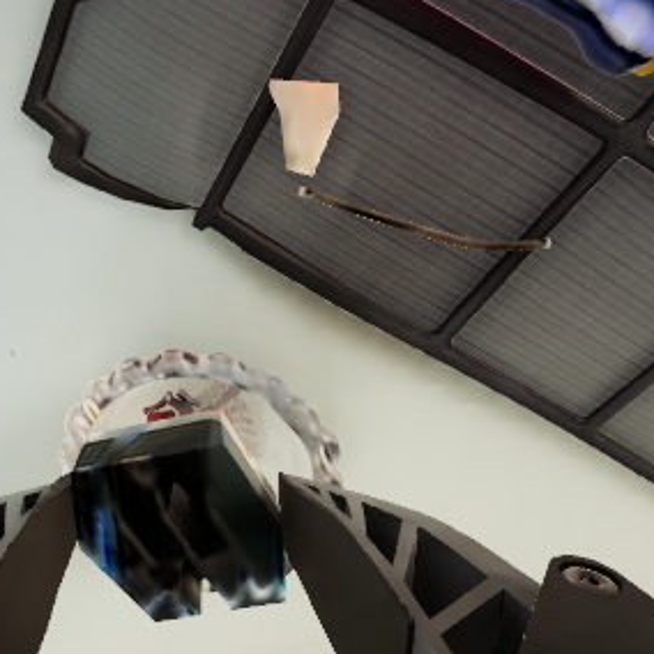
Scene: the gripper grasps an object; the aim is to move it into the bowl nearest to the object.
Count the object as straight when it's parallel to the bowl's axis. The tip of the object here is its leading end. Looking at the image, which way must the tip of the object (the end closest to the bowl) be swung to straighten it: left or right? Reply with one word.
right
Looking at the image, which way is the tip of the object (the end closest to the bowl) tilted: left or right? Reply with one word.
left
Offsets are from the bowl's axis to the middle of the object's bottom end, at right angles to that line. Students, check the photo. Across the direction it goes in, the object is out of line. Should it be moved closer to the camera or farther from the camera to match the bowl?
Farther
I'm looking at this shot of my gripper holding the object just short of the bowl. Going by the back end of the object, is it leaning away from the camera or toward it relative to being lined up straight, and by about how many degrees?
Toward the camera, 6°
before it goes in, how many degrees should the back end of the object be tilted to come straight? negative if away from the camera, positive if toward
-6°
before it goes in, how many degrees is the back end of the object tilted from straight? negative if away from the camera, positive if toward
+6°
